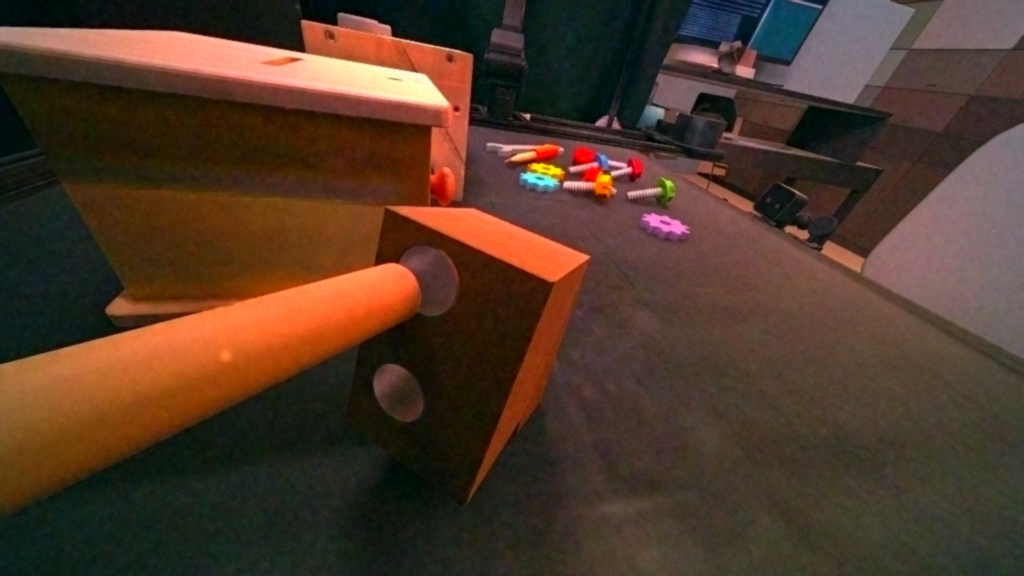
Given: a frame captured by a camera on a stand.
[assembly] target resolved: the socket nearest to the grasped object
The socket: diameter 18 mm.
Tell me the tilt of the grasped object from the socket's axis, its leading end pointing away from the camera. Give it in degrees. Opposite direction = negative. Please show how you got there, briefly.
If it were straight, the grasped object would be seen about 43° from end-on
It's seen about 47° from end-on
Its tail end leans 47 - 43 = 4° away from the camera, so its leading end points towards the camera
Answer: -4

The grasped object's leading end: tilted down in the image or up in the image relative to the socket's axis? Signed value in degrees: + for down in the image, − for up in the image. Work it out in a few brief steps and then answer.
Leading end at [402, 289]
50 mm back along its center line: [107, 403]
If it were straight, that would be at [103, 379]
The difference has a component of 24.9 px down in the image
At about 8.54 px/mm, that's 24.9 / 8.54 = 2.9 mm
Its tail end leans asin(2.9 / 50) = 3° that way, so its leading end points up in the image
Answer: -3

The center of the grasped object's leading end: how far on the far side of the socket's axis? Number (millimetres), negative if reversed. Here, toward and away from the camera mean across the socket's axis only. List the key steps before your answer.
Leading end at [402, 289], socket at [425, 281]
Gap along the axis ≈ 1.5 mm
Pushed straight in, it lands at [406, 288]
Its miss has a component of 20.3 px away from the camera
Scale that way ≈ 3.08 px/mm
Offset = 20.3 / 3.08 = 6.6 mm
Answer: 6.6

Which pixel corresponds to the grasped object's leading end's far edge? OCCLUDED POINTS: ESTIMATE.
[383, 295]

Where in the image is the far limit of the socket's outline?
[399, 289]

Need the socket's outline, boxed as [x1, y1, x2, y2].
[396, 245, 456, 315]

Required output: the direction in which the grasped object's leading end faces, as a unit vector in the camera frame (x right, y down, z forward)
[0.42, -0.27, 0.87]

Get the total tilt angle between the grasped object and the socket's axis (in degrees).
5°
